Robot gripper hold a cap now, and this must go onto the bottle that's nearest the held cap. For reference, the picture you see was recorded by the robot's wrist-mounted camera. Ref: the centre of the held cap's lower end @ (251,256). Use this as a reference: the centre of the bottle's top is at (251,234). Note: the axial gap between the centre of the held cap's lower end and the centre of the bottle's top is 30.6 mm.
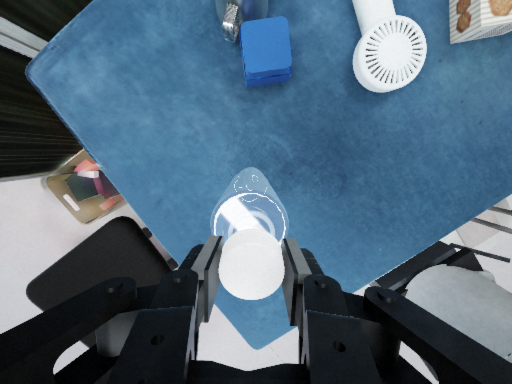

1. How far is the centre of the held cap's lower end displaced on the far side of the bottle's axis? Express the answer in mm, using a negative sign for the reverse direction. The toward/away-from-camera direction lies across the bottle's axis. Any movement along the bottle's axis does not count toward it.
0
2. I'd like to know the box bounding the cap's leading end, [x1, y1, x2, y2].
[221, 228, 282, 281]
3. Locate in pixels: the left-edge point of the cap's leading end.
(221,255)
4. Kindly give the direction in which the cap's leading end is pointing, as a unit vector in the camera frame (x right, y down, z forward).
[-0.01, -0.27, 0.96]
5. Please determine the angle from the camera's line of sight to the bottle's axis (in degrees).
21
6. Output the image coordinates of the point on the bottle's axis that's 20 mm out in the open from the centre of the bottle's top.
(251,247)
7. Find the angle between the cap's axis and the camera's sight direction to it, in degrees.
32
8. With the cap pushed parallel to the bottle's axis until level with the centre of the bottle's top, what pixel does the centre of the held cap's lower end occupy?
(252,234)
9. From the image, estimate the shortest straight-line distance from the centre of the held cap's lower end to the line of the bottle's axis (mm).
0
